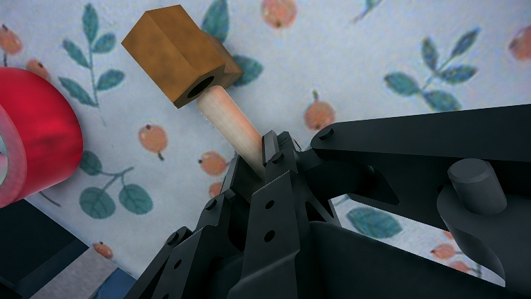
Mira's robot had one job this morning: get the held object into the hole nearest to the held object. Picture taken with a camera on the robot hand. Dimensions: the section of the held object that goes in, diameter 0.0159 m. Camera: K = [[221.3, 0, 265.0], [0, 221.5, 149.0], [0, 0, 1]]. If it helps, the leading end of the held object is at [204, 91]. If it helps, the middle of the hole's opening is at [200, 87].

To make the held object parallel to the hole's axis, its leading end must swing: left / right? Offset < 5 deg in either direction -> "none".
none

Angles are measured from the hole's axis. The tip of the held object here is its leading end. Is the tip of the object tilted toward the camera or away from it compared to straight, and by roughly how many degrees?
Toward the camera, 7.4°

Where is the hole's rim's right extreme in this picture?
[214, 76]

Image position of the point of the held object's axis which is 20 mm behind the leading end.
[231, 123]

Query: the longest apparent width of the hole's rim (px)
34

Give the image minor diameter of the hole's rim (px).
8

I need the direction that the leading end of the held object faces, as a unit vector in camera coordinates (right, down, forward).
[-0.61, -0.73, -0.30]

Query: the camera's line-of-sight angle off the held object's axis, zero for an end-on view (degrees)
86.7

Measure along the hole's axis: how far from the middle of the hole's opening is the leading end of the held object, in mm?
2.8 mm

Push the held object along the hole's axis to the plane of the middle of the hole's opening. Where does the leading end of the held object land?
[200, 86]

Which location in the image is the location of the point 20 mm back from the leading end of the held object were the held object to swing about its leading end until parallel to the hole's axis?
[231, 123]
